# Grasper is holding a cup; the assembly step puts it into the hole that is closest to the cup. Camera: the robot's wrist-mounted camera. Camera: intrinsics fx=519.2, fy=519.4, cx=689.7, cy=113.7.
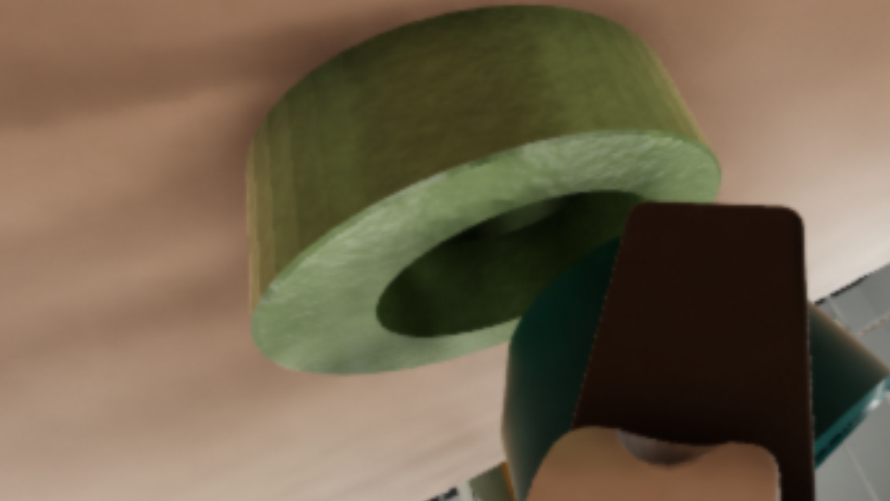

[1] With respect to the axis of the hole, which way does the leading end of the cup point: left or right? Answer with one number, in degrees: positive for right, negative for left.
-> -10

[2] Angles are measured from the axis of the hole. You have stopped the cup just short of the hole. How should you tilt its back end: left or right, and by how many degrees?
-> Left, 10°

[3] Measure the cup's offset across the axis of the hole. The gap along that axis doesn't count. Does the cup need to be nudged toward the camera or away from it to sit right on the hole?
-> Away from it

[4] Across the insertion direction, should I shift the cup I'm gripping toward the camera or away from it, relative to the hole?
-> I should shift it away from the camera.

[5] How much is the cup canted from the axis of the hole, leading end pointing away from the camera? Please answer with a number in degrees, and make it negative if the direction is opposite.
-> 10

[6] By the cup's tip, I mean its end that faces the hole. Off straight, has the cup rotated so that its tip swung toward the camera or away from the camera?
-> Away from the camera

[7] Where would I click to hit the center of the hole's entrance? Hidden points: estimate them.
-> (532, 268)

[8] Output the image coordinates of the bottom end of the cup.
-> (612, 301)

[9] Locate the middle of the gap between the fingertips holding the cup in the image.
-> (724, 288)

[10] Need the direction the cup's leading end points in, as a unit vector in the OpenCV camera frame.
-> [-0.59, -0.58, 0.56]

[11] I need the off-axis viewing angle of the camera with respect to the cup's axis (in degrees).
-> 66°

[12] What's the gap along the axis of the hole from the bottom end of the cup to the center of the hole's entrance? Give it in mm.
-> 15.5 mm

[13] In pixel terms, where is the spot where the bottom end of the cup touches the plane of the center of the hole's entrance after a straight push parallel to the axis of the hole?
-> (586, 235)
